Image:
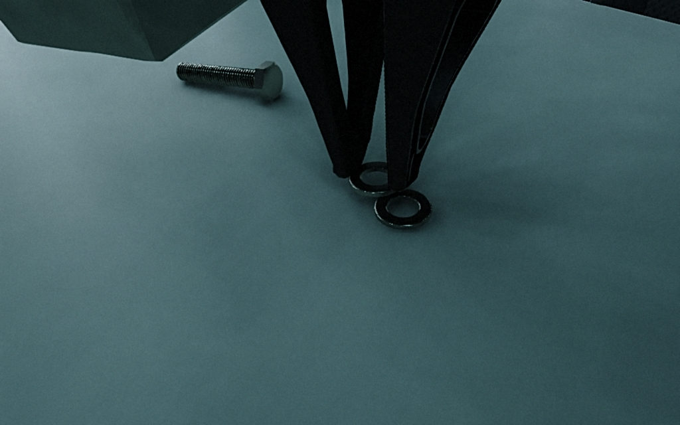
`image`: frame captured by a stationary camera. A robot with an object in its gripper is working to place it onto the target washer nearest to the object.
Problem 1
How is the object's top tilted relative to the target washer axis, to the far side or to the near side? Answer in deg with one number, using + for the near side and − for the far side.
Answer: -3

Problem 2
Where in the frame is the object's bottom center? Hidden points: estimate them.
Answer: (376, 180)

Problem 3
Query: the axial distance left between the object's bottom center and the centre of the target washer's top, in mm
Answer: 2.9

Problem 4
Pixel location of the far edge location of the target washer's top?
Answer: (402, 187)

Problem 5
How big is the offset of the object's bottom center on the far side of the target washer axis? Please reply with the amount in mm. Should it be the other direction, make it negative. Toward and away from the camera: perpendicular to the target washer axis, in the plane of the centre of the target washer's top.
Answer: 10.2

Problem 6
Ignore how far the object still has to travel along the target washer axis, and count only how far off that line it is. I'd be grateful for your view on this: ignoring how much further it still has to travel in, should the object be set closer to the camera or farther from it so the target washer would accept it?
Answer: closer

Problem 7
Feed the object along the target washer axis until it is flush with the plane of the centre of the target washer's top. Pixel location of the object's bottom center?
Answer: (376, 186)

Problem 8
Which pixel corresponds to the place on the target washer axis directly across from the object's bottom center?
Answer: (403, 199)

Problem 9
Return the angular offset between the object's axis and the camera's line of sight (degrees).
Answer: 55

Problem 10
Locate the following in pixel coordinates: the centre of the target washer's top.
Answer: (403, 205)

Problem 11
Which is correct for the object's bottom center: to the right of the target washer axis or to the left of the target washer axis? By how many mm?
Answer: 9.3 mm left

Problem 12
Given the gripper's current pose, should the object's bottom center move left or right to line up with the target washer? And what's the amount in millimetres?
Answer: 9.3 mm right

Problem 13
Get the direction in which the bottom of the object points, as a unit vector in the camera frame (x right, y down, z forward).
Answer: [0.07, 0.78, 0.63]
